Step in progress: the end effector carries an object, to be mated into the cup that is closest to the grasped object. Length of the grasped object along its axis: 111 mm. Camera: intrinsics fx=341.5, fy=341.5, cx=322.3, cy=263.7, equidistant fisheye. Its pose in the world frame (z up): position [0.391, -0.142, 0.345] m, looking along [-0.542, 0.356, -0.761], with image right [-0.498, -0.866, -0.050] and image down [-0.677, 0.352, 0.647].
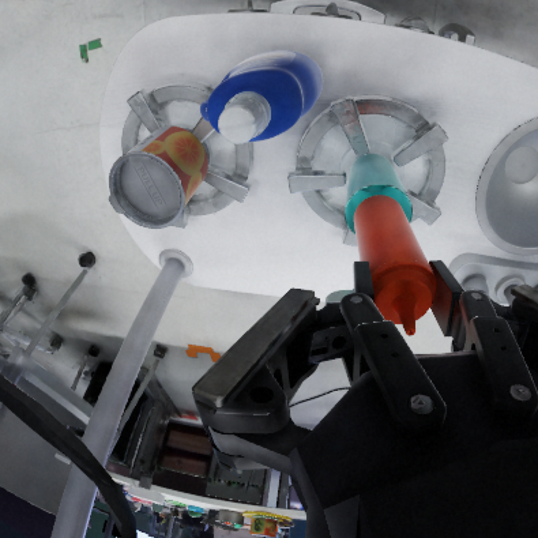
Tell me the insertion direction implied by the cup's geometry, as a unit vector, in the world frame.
[0.00, 0.00, -1.00]
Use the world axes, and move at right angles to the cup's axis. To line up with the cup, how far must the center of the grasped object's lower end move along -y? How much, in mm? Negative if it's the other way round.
0.3
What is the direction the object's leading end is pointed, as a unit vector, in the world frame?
[-0.11, 0.11, -0.99]
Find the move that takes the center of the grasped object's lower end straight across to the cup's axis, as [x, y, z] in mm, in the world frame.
[0.2, -0.3, 0.0]
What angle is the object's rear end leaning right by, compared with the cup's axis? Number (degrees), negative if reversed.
4
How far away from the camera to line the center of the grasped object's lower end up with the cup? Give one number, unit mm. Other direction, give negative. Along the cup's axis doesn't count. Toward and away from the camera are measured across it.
-0.3
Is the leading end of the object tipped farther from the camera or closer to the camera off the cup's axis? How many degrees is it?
8° farther
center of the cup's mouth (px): (378, 214)
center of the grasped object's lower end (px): (379, 218)
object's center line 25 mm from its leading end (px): (384, 235)
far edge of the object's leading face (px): (382, 240)
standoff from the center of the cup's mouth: 4.7 mm
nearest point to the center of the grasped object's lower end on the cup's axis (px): (379, 218)
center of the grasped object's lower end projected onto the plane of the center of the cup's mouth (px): (378, 214)
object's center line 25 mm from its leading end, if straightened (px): (382, 240)
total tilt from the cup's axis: 9°
